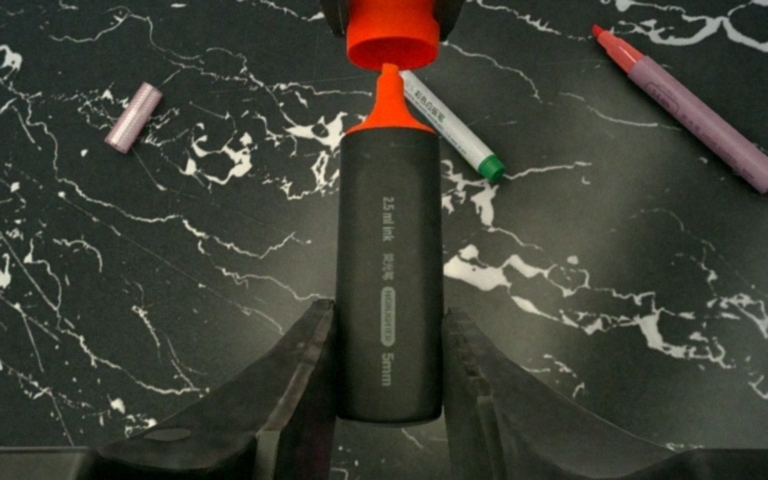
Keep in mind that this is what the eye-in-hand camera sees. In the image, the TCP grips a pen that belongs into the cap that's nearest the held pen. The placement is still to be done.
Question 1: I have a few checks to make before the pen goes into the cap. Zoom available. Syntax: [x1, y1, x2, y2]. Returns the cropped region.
[320, 20, 480, 180]
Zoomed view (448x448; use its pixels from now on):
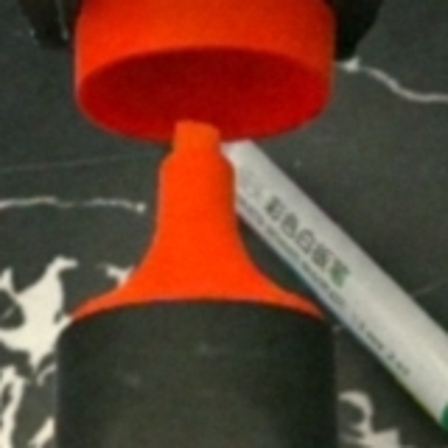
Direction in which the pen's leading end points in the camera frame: [0.01, -0.92, 0.39]
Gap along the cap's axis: 2.8 mm
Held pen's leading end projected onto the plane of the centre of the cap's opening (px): [197, 98]
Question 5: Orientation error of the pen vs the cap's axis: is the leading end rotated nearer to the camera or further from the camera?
Further
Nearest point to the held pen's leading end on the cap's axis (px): [202, 120]
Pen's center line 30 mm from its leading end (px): [195, 370]
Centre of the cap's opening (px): [203, 97]
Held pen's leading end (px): [197, 121]
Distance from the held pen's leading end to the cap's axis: 0.6 mm
